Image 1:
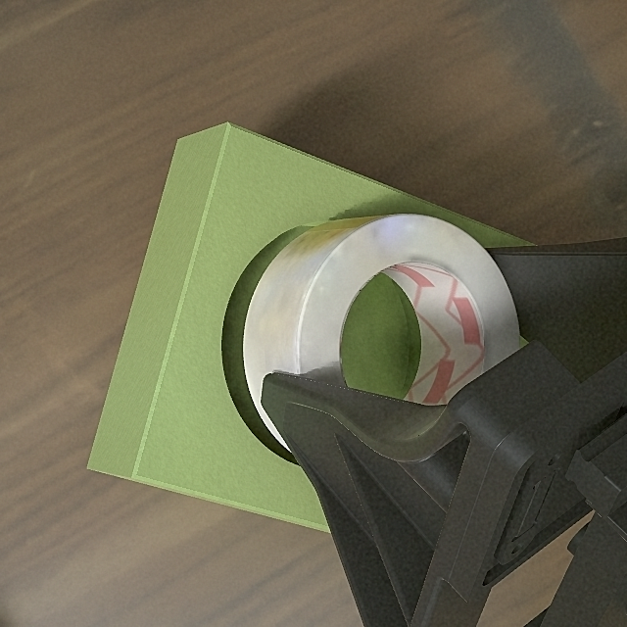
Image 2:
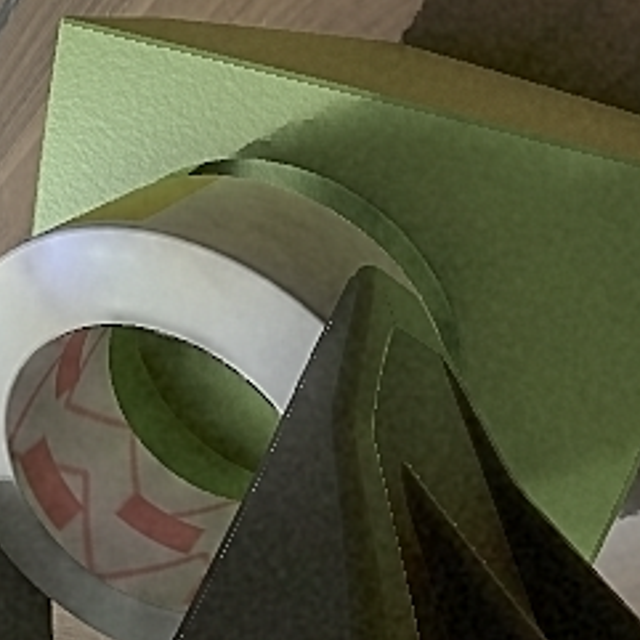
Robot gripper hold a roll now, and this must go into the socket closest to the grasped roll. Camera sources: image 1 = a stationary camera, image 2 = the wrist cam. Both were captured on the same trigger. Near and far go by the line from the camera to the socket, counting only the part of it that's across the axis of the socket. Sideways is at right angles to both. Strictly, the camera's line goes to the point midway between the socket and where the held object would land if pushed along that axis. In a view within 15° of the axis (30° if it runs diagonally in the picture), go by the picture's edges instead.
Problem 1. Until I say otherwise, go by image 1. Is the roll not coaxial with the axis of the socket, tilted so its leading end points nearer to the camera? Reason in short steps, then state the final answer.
If it were straight, the roll would be seen about 30° from end-on
It's seen about 32° from end-on
Its tail end leans 32 - 30 = 2° further from the camera, so its leading end points nearer to the camera
Answer: yes
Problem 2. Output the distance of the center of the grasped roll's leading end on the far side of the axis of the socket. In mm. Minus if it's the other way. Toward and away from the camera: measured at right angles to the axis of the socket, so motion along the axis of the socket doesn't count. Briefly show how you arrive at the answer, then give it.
Image 1: leading end at [354, 345], socket at [335, 345]
Image 2: leading end at [231, 387], socket at [255, 362]
Let g be the gap along the axis, d the offset away from image 1's camera, and s the offset downward in image 1
s ≈ 0.0 mm
In image 1 it looks 5.0 mm out along the axis: 0.48 g + 0.88 d = 5.0
In image 2 it looks 5.2 mm out along the axis: 0.54 g - 0.6 d + 0.59 s = 5.2
Solving: g = 9.9 mm, d = 0.3 mm
Answer: 0.3
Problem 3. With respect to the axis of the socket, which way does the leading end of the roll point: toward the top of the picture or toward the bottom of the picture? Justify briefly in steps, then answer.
Leading end at [354, 345]
20 mm back along its center line: [396, 347]
If it were straight, that would be at [393, 344]
The difference has a component of 2.7 px toward the bottom of the picture
At about 3.99 px/mm, that's 2.7 / 3.99 = 0.7 mm
Its tail end leans asin(0.7 / 20) = 2° that way, so its leading end points toward the top of the picture
Answer: up
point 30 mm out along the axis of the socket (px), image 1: [393, 344]
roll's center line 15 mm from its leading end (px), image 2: [191, 434]
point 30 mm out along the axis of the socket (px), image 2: [168, 446]
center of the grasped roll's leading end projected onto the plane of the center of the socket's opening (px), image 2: [256, 362]
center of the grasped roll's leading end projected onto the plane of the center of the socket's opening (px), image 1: [336, 345]
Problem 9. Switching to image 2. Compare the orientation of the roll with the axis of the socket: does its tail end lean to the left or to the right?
right
